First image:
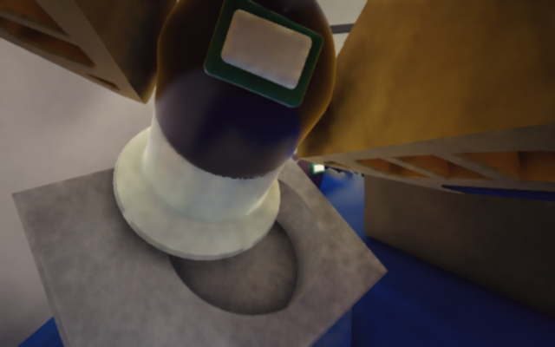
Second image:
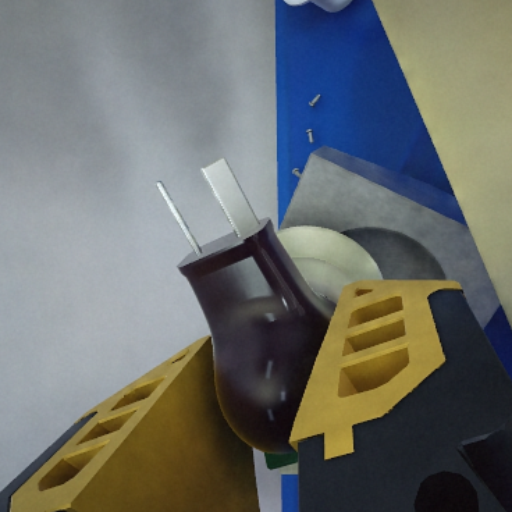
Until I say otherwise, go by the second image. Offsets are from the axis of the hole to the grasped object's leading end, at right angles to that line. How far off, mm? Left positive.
19 mm

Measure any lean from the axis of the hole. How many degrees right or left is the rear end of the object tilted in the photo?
5° right.
